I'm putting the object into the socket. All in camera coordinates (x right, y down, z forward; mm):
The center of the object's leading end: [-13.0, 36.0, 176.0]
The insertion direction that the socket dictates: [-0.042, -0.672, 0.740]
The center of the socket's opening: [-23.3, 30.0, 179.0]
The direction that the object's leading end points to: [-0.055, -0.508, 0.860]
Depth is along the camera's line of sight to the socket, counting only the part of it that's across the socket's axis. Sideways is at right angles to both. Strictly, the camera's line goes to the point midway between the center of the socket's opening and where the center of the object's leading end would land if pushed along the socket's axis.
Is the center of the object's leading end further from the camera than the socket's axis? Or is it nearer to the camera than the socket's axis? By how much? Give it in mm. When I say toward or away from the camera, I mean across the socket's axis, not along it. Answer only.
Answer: Further, 1.4 mm

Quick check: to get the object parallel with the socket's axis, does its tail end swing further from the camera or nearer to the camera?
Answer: Further

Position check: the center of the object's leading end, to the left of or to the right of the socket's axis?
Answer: Right

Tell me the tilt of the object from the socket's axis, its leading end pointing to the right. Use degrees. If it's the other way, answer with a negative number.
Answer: 0
